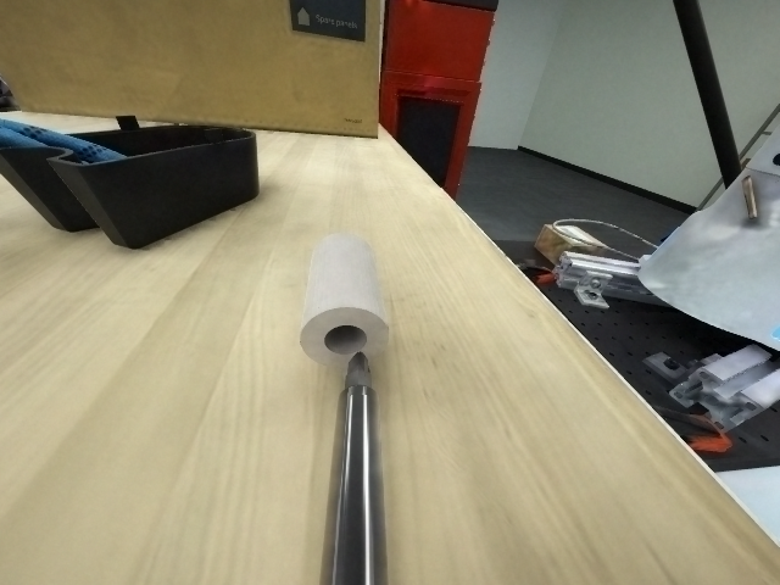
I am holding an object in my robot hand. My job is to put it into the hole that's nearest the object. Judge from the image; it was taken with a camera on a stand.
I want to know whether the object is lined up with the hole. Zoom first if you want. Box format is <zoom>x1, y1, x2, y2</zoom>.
<zoom>260, 320, 430, 490</zoom>
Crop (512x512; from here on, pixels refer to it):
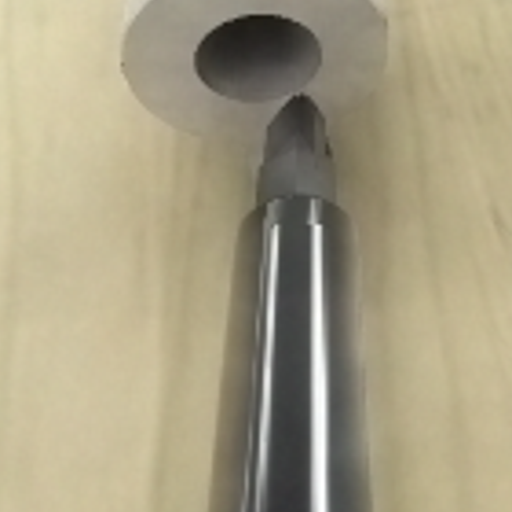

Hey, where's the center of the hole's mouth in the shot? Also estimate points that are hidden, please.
(259, 60)

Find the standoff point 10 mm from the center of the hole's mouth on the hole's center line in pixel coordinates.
(261, 144)

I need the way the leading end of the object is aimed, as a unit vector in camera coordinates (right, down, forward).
[-0.08, -0.52, 0.85]

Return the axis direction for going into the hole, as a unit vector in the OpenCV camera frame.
[-0.15, -0.61, 0.78]

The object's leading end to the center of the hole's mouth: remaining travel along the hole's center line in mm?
4.0 mm

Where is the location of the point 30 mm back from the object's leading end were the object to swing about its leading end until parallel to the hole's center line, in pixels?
(326, 452)

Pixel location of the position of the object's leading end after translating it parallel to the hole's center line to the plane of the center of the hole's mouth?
(297, 71)

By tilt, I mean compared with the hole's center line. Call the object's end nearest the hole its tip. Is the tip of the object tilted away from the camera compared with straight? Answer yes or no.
yes

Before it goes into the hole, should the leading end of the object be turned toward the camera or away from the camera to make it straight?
toward

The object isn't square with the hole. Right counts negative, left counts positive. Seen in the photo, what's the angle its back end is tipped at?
4°

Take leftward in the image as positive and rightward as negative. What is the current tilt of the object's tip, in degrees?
-4°

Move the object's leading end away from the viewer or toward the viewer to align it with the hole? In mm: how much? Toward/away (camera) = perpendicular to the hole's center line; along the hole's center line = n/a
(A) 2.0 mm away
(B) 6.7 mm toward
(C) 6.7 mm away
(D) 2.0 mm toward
D

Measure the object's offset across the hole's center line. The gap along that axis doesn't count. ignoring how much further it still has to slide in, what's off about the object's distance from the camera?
it's too far
